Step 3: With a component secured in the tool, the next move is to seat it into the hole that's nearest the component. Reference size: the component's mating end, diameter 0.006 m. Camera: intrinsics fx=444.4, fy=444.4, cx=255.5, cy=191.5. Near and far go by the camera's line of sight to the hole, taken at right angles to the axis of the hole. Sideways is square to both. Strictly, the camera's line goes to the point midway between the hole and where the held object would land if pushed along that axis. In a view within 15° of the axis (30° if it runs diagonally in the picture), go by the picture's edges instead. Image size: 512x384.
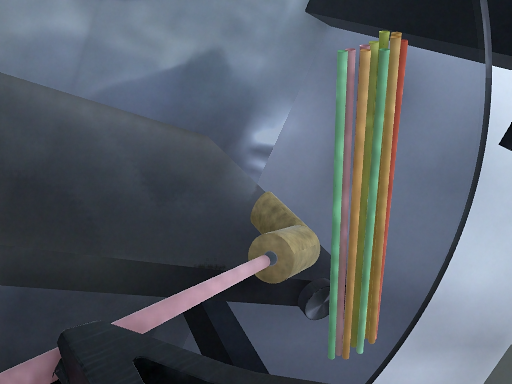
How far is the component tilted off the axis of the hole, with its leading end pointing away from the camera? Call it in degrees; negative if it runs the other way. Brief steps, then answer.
If it were straight, the component would be seen about 27° from end-on
It's seen about 22° from end-on
Its tail end leans 27 - 22 = 5° toward the camera, so its leading end points away from the camera
Answer: 5
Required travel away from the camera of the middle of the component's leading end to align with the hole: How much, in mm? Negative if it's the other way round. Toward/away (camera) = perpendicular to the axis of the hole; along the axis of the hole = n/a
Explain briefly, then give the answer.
Leading end at [264, 261], hole at [270, 258]
Gap along the axis ≈ 0.6 mm
Pushed straight in, it lands at [264, 261]
Its miss has a component of 6.1 px away from the camera
Scale that way ≈ 1.87 px/mm
Offset = 6.1 / 1.87 = 3.3 mm
Answer: -3.3
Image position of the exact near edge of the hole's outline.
[276, 256]
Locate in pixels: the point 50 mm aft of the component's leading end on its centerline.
[219, 283]
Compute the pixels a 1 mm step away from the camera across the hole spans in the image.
1.9
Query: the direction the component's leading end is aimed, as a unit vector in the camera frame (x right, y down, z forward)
[0.35, -0.02, 0.94]
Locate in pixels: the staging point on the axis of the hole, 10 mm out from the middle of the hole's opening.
[261, 261]
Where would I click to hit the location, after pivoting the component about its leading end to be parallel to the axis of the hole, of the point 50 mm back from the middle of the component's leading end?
[208, 283]
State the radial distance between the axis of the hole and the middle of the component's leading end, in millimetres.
3.2 mm
